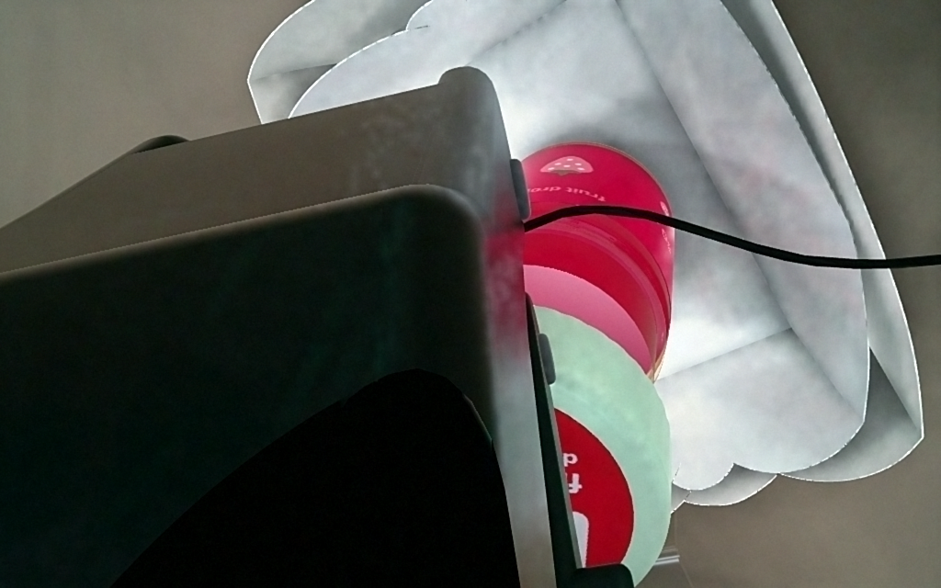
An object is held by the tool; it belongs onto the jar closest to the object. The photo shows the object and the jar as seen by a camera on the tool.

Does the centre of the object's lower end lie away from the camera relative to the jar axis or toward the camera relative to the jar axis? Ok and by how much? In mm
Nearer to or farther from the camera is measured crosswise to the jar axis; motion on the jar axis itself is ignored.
Away, 3 mm

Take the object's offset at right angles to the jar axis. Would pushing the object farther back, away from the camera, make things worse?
Yes

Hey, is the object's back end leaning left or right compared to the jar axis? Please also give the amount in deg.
Right, 1.8°

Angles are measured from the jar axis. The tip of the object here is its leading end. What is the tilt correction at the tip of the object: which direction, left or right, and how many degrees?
Right, 1.8°

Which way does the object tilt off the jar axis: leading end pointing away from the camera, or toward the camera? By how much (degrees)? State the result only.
Toward, 0.2°
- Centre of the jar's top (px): (530, 375)
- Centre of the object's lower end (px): (511, 438)
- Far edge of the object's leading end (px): (474, 545)
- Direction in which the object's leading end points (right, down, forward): [0.22, -0.43, 0.87]
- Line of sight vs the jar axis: 32.7°
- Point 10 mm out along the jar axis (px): (520, 403)

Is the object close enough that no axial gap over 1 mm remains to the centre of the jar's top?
No
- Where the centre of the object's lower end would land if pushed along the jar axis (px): (529, 387)
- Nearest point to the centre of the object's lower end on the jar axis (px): (512, 426)
